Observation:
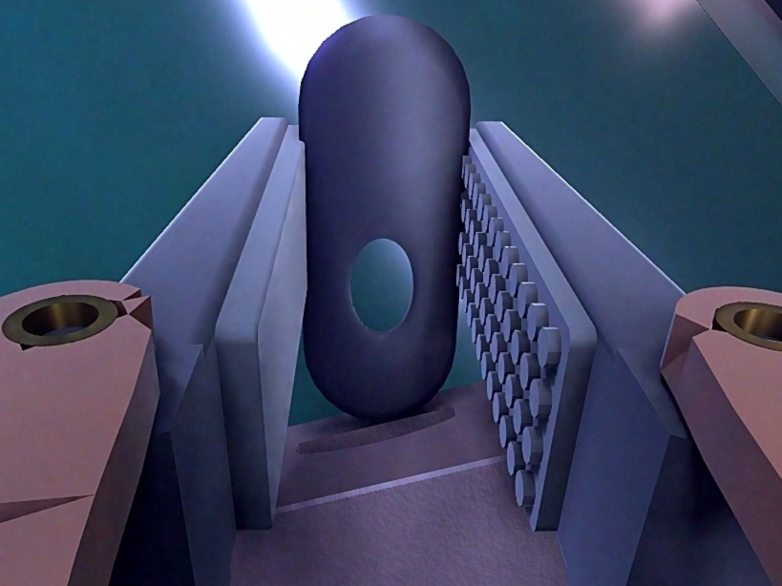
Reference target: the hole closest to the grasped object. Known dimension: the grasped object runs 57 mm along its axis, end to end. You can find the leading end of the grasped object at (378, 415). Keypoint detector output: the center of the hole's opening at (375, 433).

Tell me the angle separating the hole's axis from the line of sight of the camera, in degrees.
72

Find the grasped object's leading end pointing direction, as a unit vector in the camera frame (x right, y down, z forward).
[-0.02, 0.95, 0.32]

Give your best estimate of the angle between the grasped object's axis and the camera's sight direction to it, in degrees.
66

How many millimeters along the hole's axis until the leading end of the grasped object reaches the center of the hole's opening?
1.1 mm

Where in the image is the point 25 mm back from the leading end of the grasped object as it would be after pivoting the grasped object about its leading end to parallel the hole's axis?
(338, 259)

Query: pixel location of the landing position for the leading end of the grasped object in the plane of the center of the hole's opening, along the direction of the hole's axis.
(380, 422)

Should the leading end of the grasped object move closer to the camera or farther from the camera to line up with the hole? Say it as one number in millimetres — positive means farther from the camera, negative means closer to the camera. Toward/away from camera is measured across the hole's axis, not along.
-5.2

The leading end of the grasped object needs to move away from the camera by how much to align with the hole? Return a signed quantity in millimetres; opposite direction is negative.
-5.2

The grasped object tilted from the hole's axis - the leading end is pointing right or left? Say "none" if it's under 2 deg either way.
left

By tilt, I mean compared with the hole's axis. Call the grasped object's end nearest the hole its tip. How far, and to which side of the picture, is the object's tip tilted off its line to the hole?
14° to the left

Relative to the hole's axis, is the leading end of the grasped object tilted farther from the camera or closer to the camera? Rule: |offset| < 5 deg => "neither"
farther

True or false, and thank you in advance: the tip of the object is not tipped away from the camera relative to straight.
False
